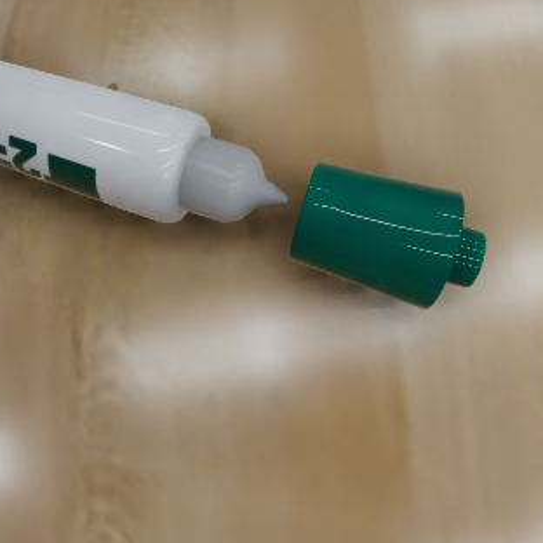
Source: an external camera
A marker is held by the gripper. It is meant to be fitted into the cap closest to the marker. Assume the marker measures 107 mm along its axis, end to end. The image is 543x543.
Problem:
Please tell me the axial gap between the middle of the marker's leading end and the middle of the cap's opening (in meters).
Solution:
0.0027 m

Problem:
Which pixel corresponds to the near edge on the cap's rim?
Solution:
[301, 209]

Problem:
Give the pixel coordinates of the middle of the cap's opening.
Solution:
[303, 210]

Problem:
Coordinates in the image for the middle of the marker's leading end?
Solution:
[287, 200]

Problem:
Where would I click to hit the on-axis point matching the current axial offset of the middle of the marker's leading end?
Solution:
[286, 205]

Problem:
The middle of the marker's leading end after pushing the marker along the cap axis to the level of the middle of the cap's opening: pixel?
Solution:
[304, 205]

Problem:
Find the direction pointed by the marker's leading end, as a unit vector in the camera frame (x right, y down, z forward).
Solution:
[0.95, 0.28, -0.17]

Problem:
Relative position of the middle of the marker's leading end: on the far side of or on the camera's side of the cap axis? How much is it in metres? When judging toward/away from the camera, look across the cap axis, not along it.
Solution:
Can't tell exactly from this view: somewhere between 0.0060 m to the camera's side and 0.0130 m to the far side. A closer look or another angle would help.

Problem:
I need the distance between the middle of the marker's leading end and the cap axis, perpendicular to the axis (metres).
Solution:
0.0011 m
